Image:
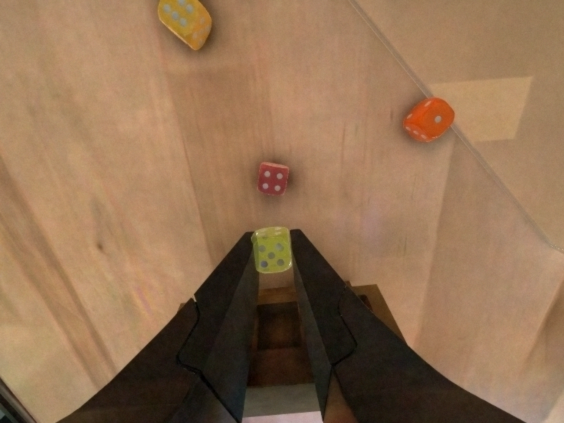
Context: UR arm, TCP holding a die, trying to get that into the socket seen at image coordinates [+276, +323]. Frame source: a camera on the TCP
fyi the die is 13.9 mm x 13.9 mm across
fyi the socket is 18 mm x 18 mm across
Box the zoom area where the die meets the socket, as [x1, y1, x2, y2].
[170, 190, 350, 370]
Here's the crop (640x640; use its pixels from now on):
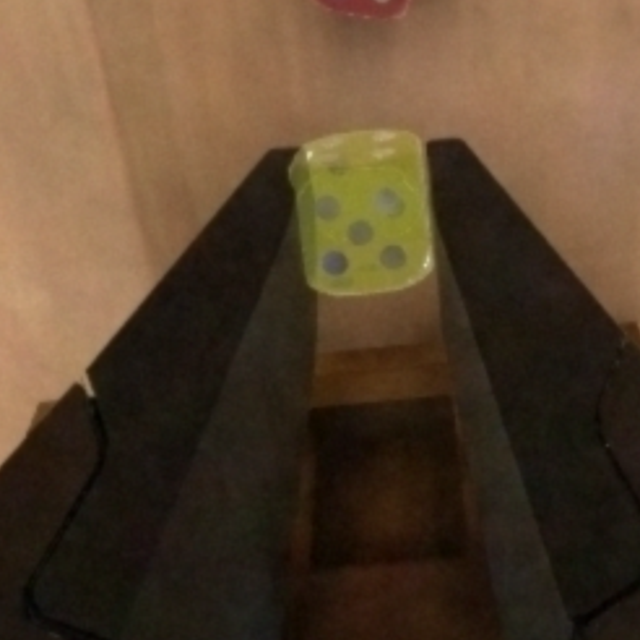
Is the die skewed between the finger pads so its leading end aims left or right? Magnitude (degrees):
Right, 2°
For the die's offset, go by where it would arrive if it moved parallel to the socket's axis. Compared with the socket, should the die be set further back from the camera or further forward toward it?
Further forward
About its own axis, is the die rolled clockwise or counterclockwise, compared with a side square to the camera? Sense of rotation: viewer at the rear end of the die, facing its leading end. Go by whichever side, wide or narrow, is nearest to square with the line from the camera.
Clockwise
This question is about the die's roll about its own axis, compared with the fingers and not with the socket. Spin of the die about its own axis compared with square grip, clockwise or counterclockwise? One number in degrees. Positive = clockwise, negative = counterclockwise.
0
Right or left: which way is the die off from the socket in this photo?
It's off to the right.
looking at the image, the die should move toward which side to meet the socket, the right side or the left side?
the left side
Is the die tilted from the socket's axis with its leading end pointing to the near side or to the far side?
Near side
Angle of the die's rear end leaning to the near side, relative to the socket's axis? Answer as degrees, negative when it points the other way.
-22
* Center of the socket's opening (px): (380,475)
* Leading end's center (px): (371,266)
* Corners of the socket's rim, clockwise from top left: (305,408), (452,394), (470,556), (293,572)
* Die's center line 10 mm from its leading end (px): (360,180)
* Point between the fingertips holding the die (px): (366,184)
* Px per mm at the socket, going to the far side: 8.9
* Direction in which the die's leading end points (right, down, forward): [0.11, 0.98, 0.19]
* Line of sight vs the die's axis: 65°
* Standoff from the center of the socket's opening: 19.3 mm
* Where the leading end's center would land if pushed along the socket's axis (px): (389,373)
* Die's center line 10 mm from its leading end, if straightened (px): (359,199)
